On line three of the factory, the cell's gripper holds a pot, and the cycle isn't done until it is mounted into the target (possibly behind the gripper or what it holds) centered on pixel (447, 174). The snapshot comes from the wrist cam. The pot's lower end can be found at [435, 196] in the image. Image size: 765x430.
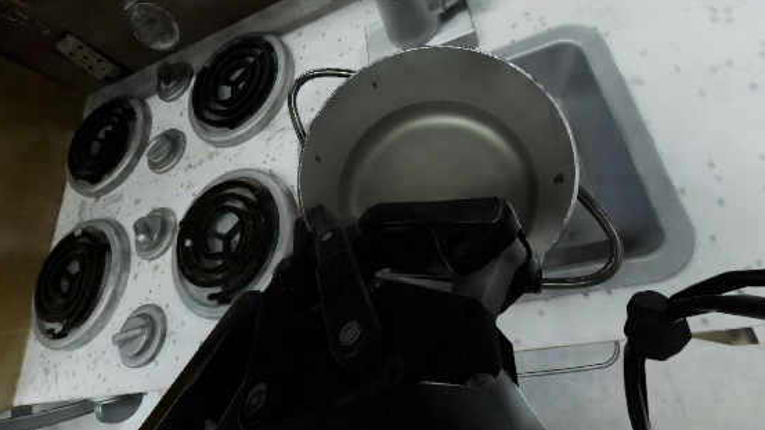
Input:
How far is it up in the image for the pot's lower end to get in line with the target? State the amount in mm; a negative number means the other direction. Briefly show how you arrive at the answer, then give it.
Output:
Leading end at [435, 196], target at [447, 174]
Gap along the axis ≈ 30.1 mm
Pushed straight in, it lands at [445, 208]
Its miss has a component of 33.8 px down in the image
Scale that way ≈ 1.31 px/mm
Offset = 33.8 / 1.31 = 25.8 mm
Answer: 25.8
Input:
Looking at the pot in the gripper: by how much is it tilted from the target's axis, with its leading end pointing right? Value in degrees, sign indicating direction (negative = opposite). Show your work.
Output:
Leading end at [435, 196]
50 mm back along its center line: [430, 170]
If it were straight, that would be at [410, 168]
The difference has a component of 19.8 px right
At about 1.94 px/mm, that's 19.8 / 1.94 = 10.2 mm
Its back end leans asin(10.2 / 50) = 12° that way, so its leading end points left
Answer: -12
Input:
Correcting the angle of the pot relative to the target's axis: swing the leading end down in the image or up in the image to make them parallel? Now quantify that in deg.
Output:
down, 3°
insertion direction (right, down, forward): [0.36, 0.30, 0.88]
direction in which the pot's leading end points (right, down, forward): [0.16, 0.27, 0.95]
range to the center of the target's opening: 25.6 cm
